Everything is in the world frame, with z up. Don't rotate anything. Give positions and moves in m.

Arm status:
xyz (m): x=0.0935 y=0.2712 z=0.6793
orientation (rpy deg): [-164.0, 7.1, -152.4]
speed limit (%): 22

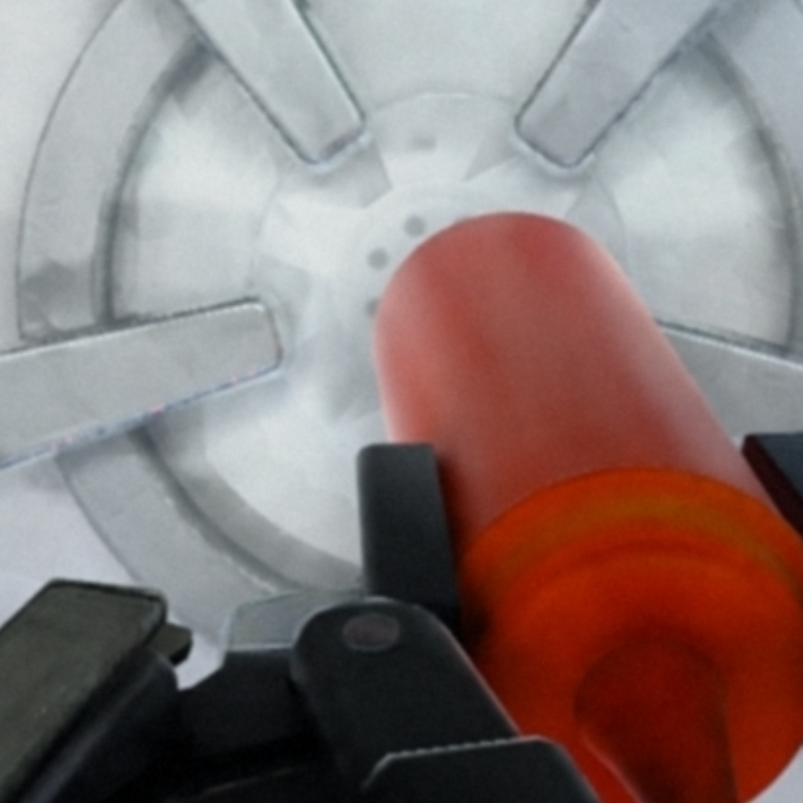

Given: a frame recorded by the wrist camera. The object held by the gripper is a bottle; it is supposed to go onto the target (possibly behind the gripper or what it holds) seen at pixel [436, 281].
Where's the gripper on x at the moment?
0.0935
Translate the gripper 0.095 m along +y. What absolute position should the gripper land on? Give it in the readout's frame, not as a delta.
x=0.0935 y=0.3662 z=0.6793
